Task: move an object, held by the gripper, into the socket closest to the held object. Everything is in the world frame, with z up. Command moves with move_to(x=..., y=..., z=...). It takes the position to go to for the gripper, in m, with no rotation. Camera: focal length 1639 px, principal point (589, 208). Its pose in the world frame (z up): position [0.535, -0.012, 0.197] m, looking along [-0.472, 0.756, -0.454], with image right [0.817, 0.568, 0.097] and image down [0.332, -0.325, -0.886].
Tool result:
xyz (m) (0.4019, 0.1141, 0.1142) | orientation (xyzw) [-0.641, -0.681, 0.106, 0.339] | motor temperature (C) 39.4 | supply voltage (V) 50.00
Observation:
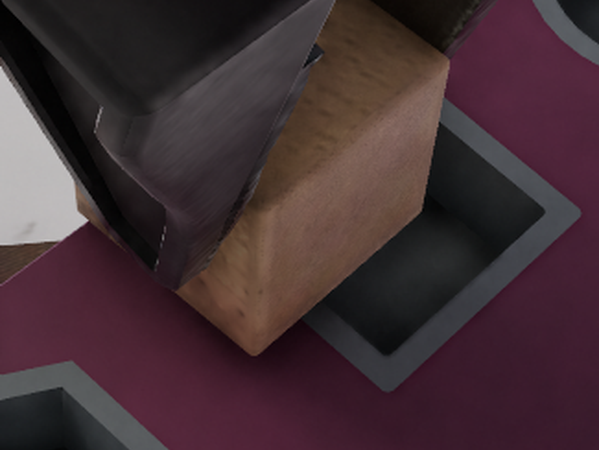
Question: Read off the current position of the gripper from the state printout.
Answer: (0.4019, 0.1141, 0.1142)
